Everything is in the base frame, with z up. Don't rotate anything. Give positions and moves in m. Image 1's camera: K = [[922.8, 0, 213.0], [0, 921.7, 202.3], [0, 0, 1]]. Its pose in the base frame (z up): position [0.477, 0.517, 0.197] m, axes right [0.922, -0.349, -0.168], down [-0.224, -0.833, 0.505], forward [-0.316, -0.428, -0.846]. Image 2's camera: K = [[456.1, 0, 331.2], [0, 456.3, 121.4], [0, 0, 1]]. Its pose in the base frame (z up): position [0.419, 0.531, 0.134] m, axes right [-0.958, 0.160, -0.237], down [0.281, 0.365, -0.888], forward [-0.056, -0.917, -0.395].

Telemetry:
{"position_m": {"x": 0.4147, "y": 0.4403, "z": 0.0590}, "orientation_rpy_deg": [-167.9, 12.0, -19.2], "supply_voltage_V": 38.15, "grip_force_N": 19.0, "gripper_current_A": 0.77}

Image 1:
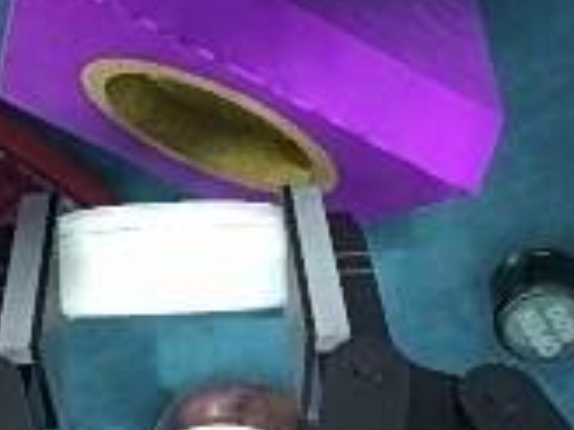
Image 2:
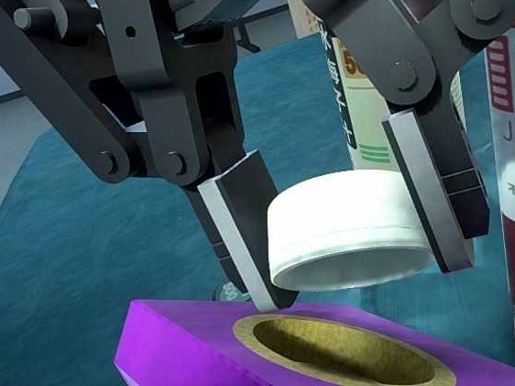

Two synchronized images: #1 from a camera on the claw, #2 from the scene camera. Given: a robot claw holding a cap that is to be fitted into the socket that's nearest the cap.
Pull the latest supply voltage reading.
38.15 V

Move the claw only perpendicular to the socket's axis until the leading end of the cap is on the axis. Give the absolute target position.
{"x": 0.4147, "y": 0.4403, "z": 0.0590}

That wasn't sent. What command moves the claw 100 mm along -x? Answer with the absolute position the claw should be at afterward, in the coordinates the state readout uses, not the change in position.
{"x": 0.3147, "y": 0.4403, "z": 0.0590}
